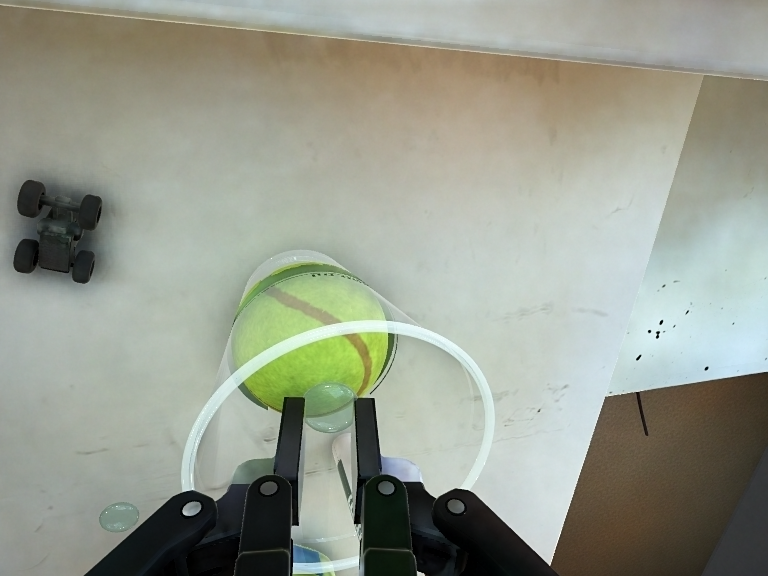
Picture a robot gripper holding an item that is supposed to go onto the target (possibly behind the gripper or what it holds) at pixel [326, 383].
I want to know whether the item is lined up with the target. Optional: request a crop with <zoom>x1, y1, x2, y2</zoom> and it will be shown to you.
<zoom>270, 340, 370, 440</zoom>
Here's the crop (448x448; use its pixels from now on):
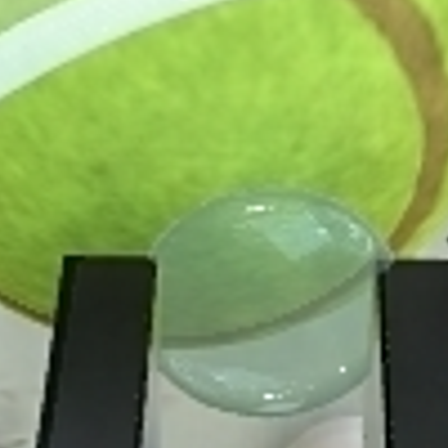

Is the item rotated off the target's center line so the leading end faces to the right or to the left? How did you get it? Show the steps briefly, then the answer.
Leading end at (270, 279)
10 mm back along its center line: (268, 362)
If it were straight, that would be at (297, 361)
The difference has a component of 27.2 px to the left
At about 13.49 px/mm, that's 27.2 / 13.49 = 2.0 mm
Its back end leans asin(2.0 / 10) = 12° that way, so its leading end points to the right
=> Right

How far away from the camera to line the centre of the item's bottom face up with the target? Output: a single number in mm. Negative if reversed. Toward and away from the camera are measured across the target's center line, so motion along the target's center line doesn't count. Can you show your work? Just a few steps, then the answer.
Leading end at (270, 279), target at (252, 196)
Gap along the axis ≈ 8.0 mm
Pushed straight on, it lands at (250, 218)
Its miss has a component of 20.1 px further from the camera
Scale that way ≈ 9.69 px/mm
Offset = 20.1 / 9.69 = 2.1 mm
=> -2.1

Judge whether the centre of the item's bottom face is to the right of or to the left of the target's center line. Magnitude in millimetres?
0.7 mm left

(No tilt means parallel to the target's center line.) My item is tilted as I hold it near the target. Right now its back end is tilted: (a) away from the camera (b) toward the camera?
b

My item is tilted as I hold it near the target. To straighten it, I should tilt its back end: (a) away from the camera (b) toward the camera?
a

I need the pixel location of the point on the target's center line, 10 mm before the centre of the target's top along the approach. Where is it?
(277, 272)
